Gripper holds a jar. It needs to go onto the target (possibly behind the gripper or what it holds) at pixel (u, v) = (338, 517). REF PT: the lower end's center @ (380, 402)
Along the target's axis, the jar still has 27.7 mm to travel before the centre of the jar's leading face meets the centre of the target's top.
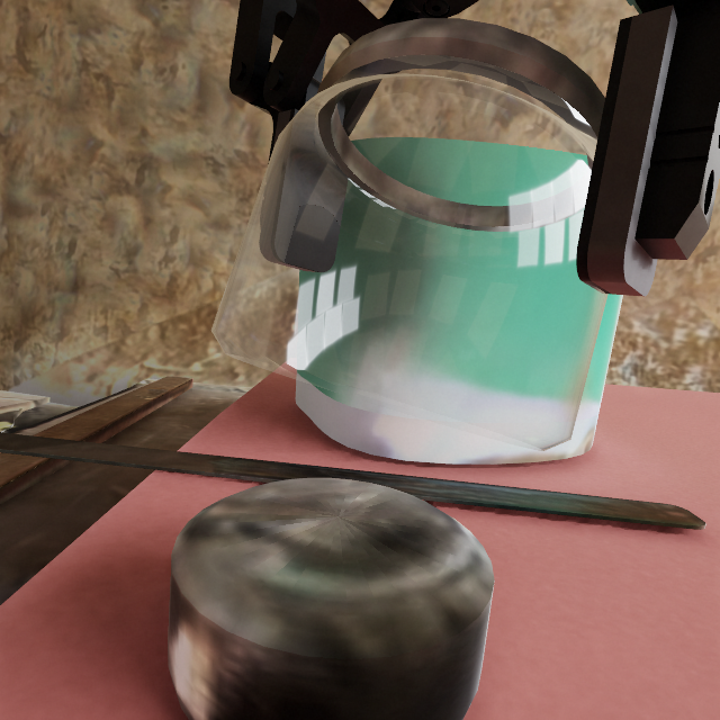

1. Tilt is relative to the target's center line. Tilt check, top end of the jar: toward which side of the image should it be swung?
Left
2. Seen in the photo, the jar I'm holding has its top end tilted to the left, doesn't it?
No
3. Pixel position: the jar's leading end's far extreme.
(370, 403)
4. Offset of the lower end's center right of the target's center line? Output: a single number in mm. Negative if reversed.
7
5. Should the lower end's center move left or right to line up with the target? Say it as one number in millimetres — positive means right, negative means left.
-7
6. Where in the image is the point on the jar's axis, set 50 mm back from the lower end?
(443, 192)
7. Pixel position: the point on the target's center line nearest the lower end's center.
(349, 398)
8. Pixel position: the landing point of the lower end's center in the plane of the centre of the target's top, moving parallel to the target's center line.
(368, 523)
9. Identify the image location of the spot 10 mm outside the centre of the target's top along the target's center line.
(342, 475)
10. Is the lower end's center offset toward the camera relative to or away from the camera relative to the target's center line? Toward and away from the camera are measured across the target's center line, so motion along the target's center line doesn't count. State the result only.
Toward
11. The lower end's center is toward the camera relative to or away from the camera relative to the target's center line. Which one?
Toward
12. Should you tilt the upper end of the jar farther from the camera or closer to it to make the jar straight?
closer
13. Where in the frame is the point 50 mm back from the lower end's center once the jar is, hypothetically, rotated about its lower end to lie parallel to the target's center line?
(405, 162)
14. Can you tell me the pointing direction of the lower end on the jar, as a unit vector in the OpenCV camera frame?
[-0.29, 0.95, -0.10]
